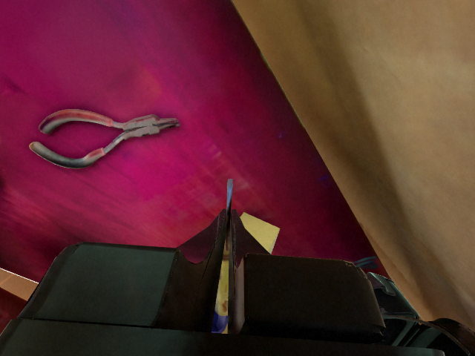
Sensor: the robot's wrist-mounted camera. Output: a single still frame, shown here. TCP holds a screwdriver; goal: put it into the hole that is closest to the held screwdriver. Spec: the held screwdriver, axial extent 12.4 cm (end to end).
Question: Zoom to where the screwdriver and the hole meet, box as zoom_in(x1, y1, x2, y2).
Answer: zoom_in(140, 220, 270, 350)
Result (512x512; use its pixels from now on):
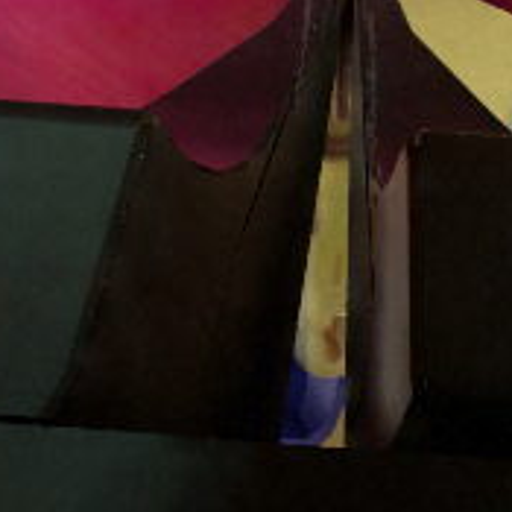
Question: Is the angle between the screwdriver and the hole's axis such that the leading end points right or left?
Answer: Right
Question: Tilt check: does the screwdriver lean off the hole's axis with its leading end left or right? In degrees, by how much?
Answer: Right, 6°
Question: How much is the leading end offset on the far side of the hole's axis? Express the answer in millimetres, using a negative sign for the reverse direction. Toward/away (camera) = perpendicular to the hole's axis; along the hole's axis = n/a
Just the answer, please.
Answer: 8
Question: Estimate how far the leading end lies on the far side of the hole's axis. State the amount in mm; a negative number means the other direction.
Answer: 8
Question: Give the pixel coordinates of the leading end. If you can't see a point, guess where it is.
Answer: (329, 341)
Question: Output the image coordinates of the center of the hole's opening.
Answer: (281, 376)
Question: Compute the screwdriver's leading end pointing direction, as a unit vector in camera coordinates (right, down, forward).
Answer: [-0.06, 0.88, 0.48]
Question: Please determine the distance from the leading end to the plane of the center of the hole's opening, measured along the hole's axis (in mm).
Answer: 2 mm
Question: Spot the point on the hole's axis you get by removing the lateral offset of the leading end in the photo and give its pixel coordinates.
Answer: (282, 372)
